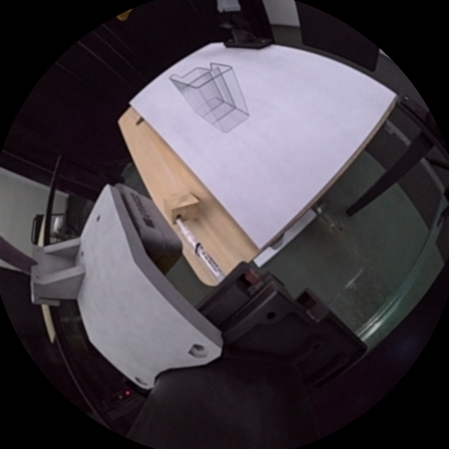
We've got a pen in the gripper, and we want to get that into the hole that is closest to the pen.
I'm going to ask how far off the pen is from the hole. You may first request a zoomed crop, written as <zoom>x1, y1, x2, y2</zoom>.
<zoom>120, 160, 220, 260</zoom>
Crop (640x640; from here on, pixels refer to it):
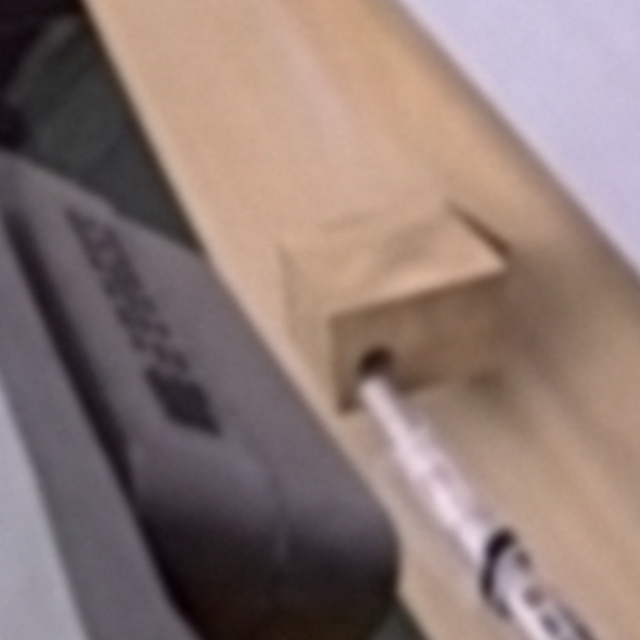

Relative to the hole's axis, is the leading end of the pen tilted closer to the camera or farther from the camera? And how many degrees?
1 deg closer

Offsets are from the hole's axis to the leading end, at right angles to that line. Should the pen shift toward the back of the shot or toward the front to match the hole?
Toward the front

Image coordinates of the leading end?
(368, 383)

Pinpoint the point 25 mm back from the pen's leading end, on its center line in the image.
(422, 459)

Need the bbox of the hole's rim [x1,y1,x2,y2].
[357, 346, 395, 381]

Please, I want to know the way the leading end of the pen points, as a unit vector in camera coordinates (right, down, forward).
[-0.59, -0.58, 0.57]

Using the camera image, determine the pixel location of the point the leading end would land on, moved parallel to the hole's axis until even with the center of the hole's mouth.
(366, 380)

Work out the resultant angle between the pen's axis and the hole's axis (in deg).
2

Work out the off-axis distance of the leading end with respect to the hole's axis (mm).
4
